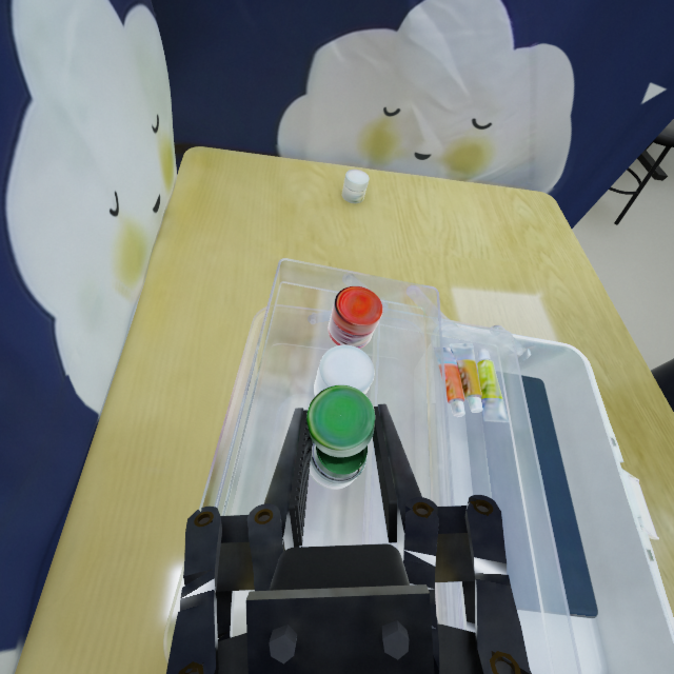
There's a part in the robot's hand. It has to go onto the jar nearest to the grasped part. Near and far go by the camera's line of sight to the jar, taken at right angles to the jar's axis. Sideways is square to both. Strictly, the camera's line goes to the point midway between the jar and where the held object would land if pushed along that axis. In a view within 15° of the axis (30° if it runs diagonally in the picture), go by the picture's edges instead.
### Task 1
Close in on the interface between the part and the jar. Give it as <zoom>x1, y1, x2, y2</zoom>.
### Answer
<zoom>290, 390, 440, 540</zoom>
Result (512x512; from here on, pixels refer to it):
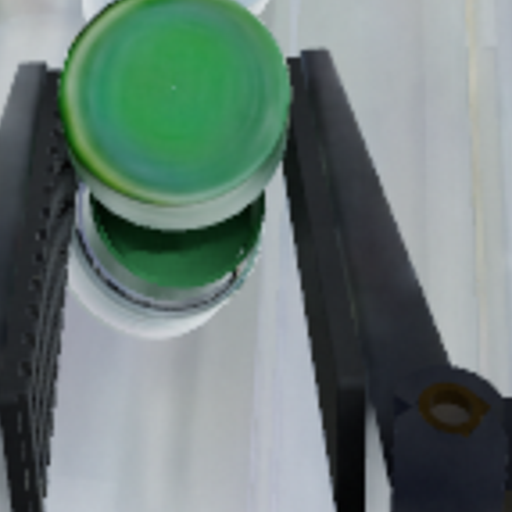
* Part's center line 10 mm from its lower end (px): x=173, y=92
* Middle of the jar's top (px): x=178, y=194
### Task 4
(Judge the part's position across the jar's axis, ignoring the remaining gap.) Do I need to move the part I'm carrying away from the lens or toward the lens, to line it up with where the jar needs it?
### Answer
I need to move it toward the lens.
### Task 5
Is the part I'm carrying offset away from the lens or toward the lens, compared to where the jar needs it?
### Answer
It's offset away from the lens.
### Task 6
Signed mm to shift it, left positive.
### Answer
-6.2 mm
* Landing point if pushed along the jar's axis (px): x=161, y=144
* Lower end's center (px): x=176, y=116
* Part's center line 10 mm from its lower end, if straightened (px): x=188, y=93
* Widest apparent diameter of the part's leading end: 225 px
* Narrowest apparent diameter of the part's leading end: 216 px
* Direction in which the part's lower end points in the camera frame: [0.05, 0.55, 0.83]
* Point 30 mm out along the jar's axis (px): x=217, y=134
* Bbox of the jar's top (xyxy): [89, 107, 264, 288]
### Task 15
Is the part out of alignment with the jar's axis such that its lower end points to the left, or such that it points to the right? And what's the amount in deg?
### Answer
11° right
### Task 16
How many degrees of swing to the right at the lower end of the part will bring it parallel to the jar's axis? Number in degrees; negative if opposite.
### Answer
-11
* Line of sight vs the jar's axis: 19°
